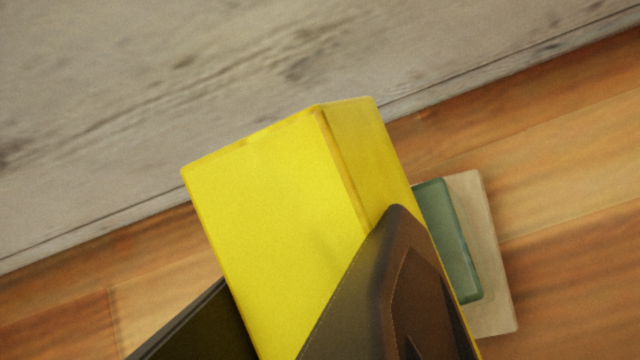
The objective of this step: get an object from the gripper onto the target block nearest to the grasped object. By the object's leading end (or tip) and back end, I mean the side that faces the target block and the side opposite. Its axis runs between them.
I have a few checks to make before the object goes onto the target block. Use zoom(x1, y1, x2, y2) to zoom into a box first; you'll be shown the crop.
zoom(210, 10, 560, 360)
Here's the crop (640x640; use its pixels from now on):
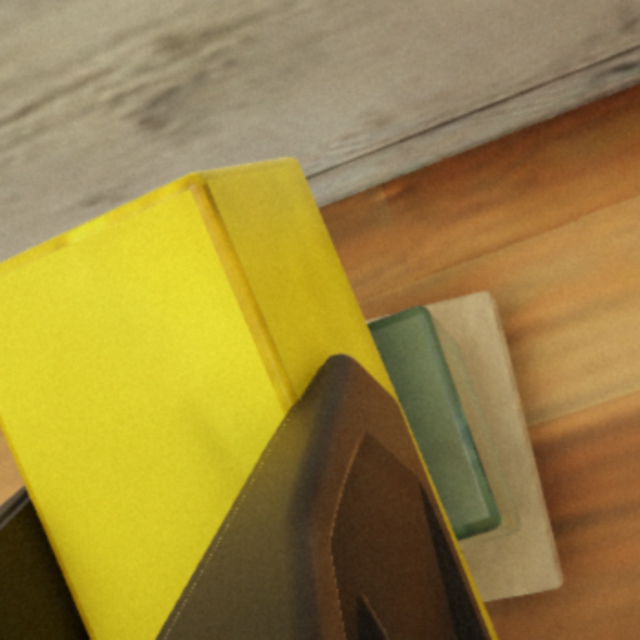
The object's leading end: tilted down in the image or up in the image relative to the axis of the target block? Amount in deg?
up, 20°
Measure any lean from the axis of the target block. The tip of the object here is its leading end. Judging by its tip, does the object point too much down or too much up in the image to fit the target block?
up
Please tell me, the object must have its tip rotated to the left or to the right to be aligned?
To the left.
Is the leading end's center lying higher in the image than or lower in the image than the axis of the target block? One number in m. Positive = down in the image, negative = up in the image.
0.0010
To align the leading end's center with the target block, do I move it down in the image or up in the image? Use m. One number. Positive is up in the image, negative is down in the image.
0.0010
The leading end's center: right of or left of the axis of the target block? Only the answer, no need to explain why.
left
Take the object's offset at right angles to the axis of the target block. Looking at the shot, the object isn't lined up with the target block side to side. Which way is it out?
Left
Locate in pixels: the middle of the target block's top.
[348, 448]
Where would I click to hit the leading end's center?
[287, 448]
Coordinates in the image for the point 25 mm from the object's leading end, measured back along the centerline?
[207, 523]
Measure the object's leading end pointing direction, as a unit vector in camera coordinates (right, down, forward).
[0.37, -0.17, 0.91]
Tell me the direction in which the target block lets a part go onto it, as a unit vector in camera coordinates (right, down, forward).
[0.34, 0.19, 0.92]
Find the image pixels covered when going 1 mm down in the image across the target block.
8.1
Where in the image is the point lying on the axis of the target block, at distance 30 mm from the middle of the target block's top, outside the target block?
[281, 425]
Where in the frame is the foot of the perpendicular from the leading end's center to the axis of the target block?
[320, 438]
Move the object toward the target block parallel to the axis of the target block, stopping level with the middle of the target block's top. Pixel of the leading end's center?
[317, 457]
